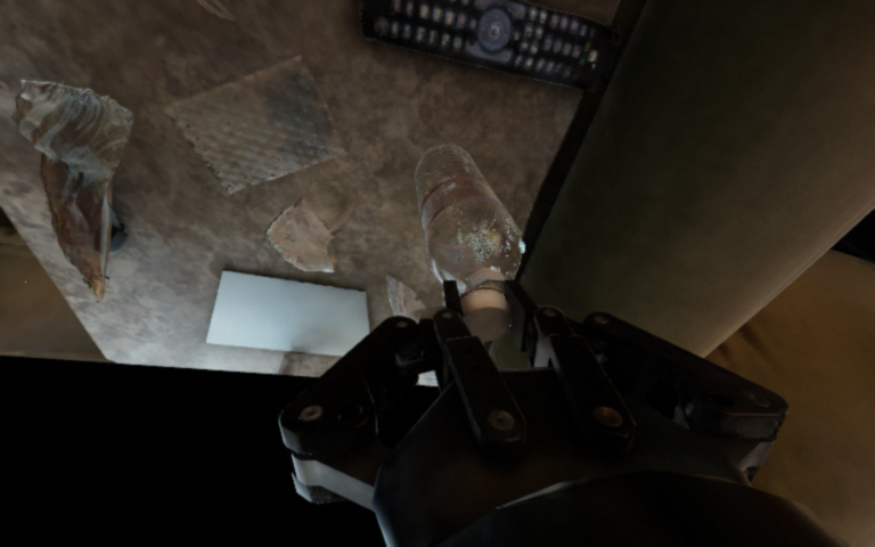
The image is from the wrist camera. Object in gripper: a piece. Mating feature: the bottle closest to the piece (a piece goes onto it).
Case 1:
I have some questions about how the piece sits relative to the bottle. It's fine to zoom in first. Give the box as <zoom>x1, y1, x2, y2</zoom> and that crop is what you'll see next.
<zoom>410, 250, 530, 370</zoom>
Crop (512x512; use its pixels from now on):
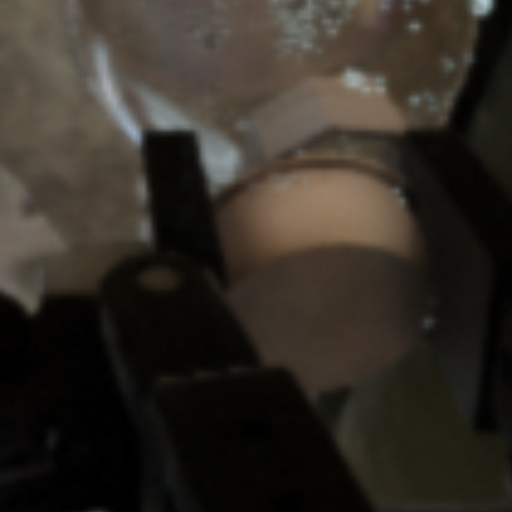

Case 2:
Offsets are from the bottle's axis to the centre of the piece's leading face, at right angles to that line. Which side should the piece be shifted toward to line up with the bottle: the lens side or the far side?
the far side

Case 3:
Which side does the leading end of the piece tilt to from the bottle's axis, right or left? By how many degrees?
0°
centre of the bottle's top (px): [338, 195]
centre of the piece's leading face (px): [301, 240]
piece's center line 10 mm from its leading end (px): [319, 299]
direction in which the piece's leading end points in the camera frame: [-0.11, -0.62, 0.78]
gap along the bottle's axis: 11.5 mm
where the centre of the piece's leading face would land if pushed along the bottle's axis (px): [282, 180]
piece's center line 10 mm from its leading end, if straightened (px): [320, 298]
